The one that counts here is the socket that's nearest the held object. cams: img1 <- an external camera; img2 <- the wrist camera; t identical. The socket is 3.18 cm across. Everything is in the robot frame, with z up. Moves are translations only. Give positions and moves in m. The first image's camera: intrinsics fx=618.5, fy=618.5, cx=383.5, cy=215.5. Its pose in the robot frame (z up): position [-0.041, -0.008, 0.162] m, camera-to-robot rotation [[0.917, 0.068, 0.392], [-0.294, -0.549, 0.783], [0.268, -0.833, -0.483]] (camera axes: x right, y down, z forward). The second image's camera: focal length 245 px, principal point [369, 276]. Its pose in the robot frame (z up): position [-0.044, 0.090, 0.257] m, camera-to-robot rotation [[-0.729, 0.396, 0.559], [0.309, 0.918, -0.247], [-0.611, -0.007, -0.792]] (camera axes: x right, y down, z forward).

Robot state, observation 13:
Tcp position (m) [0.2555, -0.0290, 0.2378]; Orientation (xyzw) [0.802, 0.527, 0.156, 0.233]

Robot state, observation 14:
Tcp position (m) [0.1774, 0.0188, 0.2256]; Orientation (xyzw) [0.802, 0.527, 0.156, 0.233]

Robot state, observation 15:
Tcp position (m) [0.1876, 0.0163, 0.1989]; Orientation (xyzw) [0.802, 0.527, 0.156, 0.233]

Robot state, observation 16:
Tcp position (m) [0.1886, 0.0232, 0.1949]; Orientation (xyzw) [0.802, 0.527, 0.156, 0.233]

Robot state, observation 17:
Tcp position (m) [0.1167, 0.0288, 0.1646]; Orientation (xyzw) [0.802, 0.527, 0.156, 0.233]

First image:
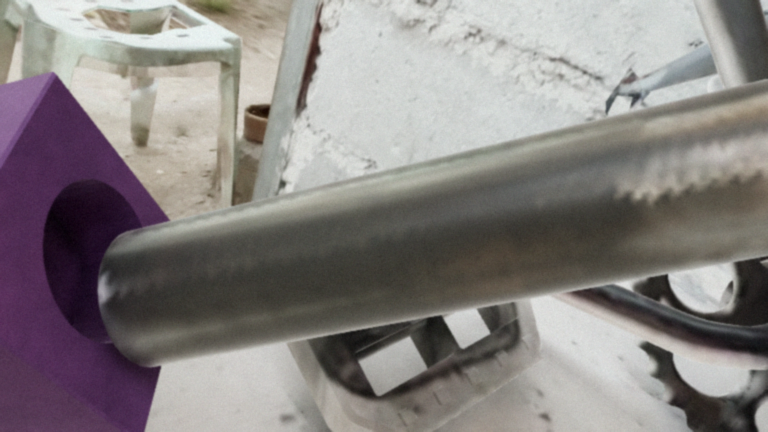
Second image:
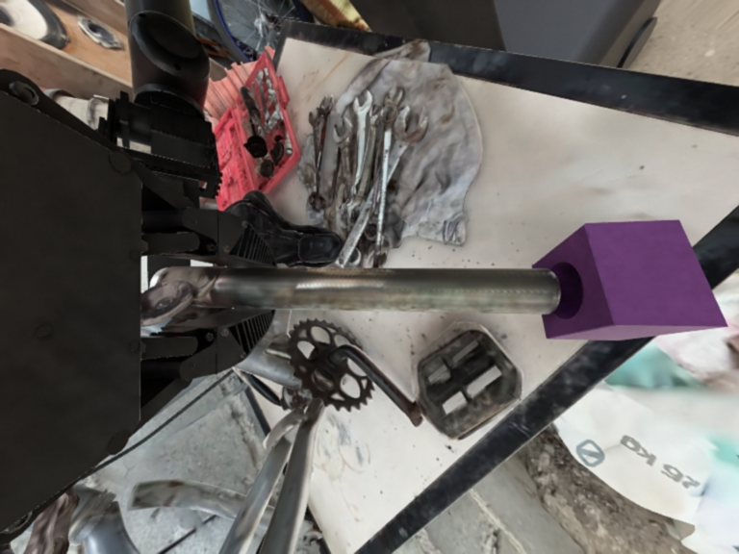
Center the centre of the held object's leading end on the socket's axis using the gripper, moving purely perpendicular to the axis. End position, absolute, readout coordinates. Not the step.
[0.1115, 0.0299, 0.1738]
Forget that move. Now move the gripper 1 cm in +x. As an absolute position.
[0.1267, 0.0288, 0.1646]
